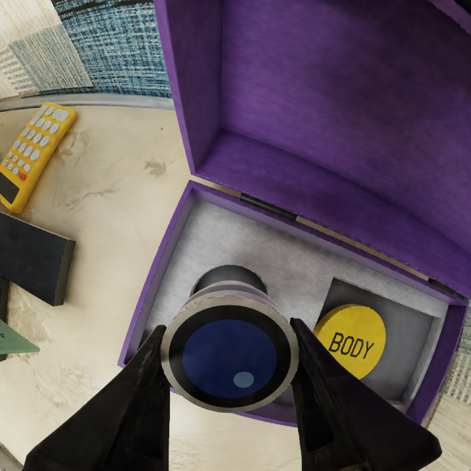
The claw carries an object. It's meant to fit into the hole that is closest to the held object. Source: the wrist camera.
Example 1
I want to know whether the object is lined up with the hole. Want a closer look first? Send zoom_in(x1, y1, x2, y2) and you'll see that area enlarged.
zoom_in(150, 250, 320, 420)
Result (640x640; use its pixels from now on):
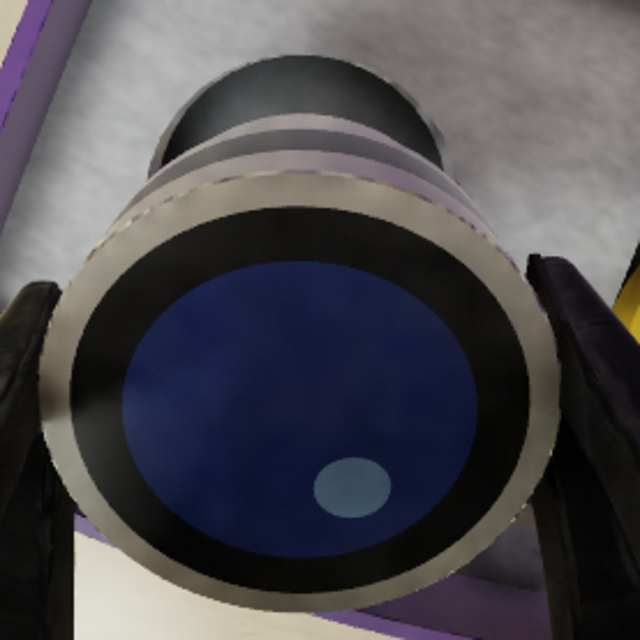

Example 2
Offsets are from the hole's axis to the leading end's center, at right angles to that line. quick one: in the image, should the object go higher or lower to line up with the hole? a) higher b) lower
a

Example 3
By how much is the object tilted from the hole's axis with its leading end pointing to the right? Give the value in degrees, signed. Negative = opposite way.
0.7

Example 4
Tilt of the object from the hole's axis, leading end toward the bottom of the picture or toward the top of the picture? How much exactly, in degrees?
7.5 degrees up

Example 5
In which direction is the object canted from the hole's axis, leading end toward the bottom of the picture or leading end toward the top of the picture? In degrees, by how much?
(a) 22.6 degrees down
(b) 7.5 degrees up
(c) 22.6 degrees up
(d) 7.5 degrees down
b

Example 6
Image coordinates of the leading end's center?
(302, 272)

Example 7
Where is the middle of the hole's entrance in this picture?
(302, 211)

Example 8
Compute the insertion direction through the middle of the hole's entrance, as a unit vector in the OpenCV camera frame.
[-0.03, 0.15, 0.99]

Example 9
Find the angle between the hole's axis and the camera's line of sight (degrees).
8.6

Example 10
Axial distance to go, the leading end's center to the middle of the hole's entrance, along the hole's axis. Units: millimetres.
Unclear from nearly end-on: roughly 15 to 33 mm. A side view would settle it.

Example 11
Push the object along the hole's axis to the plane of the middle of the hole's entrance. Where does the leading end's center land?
(301, 239)

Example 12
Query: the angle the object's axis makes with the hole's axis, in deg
7.5
